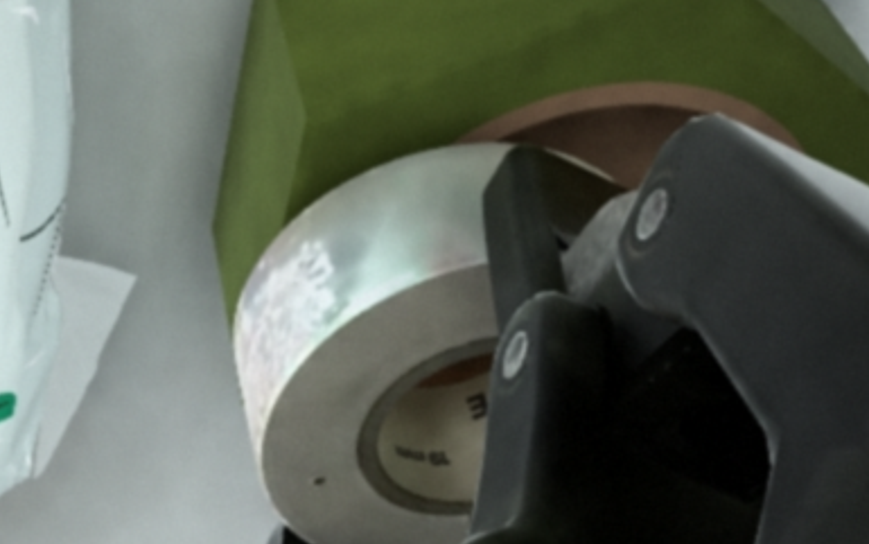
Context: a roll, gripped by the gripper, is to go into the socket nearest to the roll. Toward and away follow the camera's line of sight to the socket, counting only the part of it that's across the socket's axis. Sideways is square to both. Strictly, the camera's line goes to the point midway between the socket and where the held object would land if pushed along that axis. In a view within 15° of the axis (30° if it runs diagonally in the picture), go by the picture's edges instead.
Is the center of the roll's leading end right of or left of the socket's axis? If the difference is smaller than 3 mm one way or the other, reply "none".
Left
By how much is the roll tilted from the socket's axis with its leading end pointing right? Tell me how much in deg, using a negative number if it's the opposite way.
-1
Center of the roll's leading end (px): (445, 315)
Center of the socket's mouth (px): (581, 288)
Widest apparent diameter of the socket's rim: 455 px
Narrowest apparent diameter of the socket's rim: 306 px
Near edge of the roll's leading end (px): (379, 162)
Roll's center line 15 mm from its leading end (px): (475, 400)
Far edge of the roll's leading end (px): (498, 439)
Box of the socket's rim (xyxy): [362, 104, 797, 437]
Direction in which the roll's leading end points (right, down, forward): [-0.17, -0.69, 0.70]
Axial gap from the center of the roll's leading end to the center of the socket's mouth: 1.1 mm
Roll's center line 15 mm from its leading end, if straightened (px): (473, 401)
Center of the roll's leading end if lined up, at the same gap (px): (583, 294)
